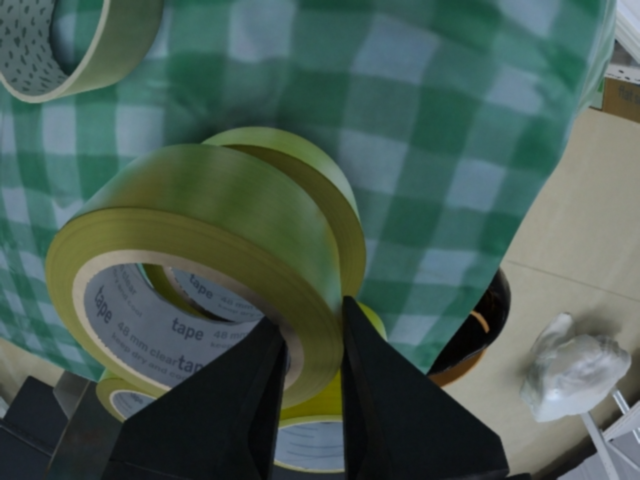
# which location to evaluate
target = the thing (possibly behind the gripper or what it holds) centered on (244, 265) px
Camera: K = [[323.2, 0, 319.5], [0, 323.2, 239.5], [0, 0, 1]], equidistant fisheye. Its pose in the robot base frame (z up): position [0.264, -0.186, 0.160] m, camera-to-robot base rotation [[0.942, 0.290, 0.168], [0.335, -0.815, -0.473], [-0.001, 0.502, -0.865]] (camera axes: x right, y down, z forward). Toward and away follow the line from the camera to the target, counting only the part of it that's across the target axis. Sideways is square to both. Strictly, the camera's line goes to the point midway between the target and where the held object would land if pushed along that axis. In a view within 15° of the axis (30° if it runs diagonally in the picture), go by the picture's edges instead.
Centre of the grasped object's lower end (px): [210, 264]
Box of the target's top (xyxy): [135, 144, 366, 345]
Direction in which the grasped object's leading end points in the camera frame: [0.01, -0.60, 0.80]
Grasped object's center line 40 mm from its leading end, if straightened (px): [180, 331]
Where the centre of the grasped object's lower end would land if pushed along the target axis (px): [216, 253]

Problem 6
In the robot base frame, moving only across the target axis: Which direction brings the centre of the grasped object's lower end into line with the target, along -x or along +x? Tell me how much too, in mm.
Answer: +x, 14 mm

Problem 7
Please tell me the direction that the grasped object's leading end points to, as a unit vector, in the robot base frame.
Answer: [-0.03, 0.11, -0.99]

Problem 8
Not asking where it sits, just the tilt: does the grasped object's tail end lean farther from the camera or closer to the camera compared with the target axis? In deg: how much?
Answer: Farther, 6 degrees

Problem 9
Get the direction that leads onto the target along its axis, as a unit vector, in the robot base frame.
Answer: [0.00, 0.00, -1.00]

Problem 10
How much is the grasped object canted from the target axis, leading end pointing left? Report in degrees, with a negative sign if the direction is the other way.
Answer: +2
